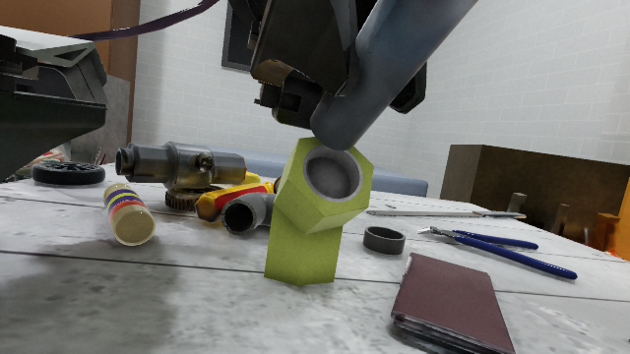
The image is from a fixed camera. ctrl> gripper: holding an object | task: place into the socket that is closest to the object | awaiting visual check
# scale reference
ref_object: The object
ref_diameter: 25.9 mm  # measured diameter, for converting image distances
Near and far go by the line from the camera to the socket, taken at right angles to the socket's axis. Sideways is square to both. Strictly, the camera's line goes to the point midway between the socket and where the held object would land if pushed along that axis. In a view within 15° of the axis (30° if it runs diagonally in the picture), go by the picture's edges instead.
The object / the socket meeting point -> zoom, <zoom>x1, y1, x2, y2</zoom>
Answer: <zoom>180, 0, 460, 280</zoom>
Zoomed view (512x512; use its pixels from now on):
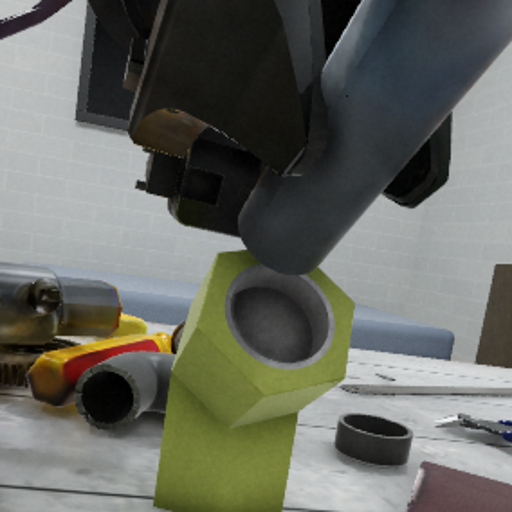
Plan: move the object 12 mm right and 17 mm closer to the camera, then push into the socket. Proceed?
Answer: Not yet. Tilt the object's rear end 6° closer to the camera, pivoting on its leading end. Then make that move, and push it straight in.
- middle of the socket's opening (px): (281, 313)
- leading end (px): (281, 236)
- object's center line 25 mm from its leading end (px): (326, 173)
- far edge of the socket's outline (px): (305, 279)
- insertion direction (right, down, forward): [-0.31, 0.41, 0.86]
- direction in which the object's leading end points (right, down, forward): [-0.37, 0.47, 0.80]
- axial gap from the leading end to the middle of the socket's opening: 6 mm
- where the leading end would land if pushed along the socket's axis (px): (274, 247)
